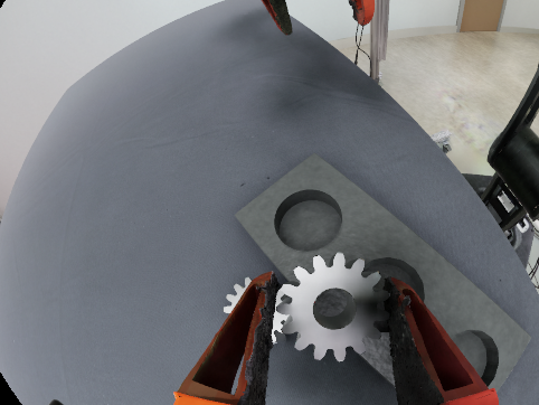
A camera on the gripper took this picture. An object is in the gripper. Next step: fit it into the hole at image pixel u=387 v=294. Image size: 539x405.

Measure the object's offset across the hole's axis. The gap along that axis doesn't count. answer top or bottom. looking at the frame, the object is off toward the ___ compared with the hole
bottom

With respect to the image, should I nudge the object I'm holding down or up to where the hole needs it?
up

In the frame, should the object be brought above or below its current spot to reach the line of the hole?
Above

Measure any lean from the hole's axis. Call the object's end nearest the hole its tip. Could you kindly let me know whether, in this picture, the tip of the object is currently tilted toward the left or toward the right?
The tip is tilted toward the left.

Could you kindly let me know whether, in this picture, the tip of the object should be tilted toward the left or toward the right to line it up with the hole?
The tip should be tilted toward the right.

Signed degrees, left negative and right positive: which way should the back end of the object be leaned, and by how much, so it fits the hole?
-5.9°

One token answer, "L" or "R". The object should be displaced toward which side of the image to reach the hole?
R

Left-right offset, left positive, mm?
31.6 mm

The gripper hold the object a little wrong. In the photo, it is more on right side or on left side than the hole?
Left side

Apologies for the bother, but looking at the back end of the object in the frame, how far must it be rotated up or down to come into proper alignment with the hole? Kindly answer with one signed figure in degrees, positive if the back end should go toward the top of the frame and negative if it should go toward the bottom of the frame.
+14.3°

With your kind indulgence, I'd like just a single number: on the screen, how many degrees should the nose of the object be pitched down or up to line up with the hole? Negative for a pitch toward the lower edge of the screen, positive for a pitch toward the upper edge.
-14.3°

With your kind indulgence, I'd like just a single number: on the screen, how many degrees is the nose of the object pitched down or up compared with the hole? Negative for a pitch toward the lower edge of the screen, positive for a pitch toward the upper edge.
+14.3°
